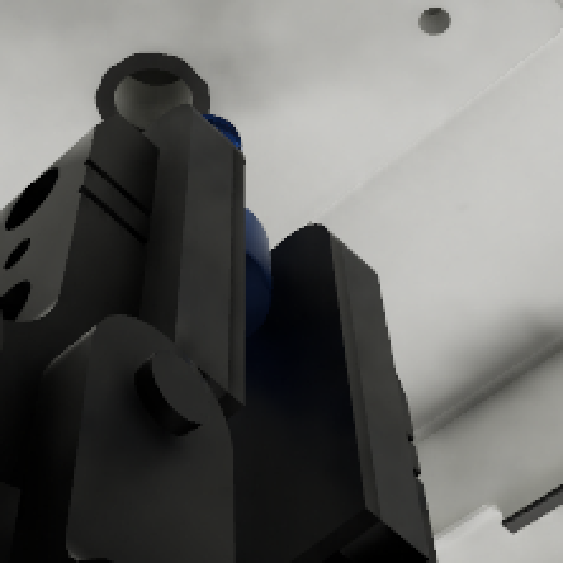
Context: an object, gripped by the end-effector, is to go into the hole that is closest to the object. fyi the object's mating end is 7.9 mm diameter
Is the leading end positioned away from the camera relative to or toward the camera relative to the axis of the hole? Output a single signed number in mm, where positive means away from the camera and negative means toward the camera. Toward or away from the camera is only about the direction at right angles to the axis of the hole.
0
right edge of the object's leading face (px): (242, 145)
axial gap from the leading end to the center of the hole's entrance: 7 mm
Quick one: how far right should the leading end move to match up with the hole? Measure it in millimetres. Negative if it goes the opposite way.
-6
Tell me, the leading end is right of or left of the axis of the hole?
right
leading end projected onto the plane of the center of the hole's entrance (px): (205, 106)
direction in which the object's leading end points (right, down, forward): [0.02, -0.37, 0.93]
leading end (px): (204, 143)
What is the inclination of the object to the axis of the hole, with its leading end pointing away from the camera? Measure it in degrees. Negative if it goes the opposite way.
6.7
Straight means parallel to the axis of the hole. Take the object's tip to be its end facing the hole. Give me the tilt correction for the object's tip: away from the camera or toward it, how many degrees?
Toward the camera, 6.7°
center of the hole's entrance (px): (153, 102)
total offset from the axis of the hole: 6 mm
